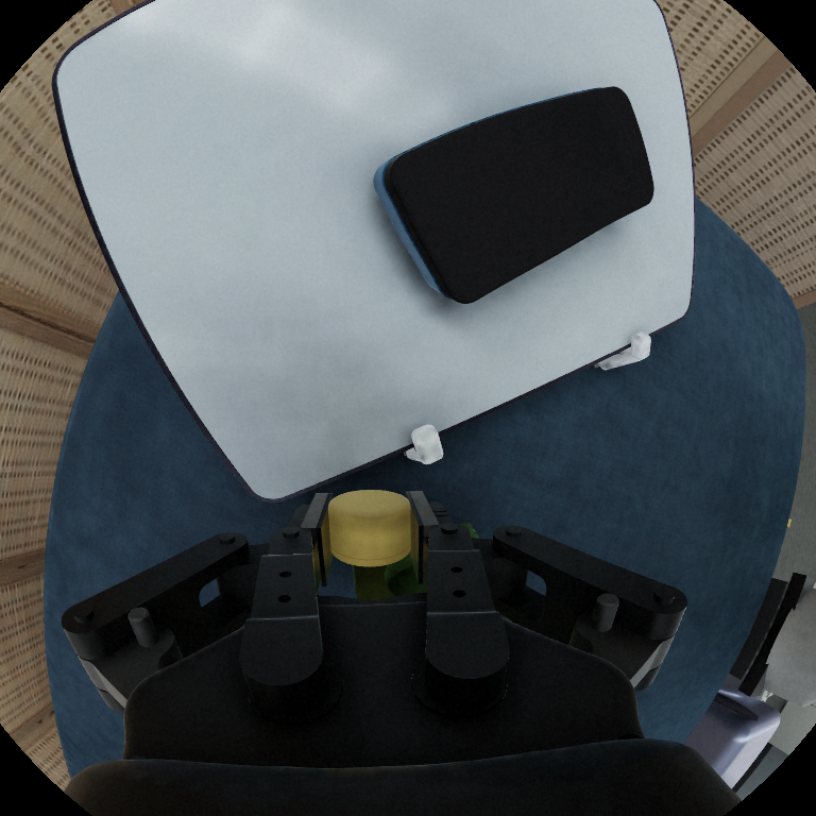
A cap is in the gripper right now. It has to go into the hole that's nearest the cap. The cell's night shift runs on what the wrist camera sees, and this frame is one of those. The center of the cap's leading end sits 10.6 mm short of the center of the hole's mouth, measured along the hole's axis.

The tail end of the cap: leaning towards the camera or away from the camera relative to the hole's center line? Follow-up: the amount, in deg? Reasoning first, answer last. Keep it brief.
Leading end at (370, 546)
10 mm back along its center line: (370, 523)
If it were straight, that would be at (369, 526)
The difference has a component of 3.9 px away from the camera
At about 1.66 px/mm, that's 3.9 / 1.66 = 2.3 mm
Its tail end leans asin(2.3 / 10) = 13° that way, so its leading end points towards the camera
Final answer: 13° away
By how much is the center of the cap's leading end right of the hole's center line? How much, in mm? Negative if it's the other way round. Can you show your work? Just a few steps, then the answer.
Leading end at (370, 546), hole at (428, 574)
Gap along the axis ≈ 10.6 mm
Pushed straight in, it lands at (372, 566)
Its miss has a component of 56.3 px left
Scale that way ≈ 2.55 px/mm
Offset = 56.3 / 2.55 = 22.1 mm
Final answer: -22.1
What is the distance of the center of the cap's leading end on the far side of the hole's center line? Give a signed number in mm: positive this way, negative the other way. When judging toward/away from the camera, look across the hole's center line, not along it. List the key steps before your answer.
Leading end at (370, 546), hole at (428, 574)
Gap along the axis ≈ 10.6 mm
Pushed straight in, it lands at (372, 566)
Its miss has a component of 8.2 px away from the camera
Scale that way ≈ 1.76 px/mm
Offset = 8.2 / 1.76 = 4.7 mm
Final answer: +4.7
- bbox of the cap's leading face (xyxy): [330, 529, 411, 567]
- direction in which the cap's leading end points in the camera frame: [0.00, 0.99, 0.10]
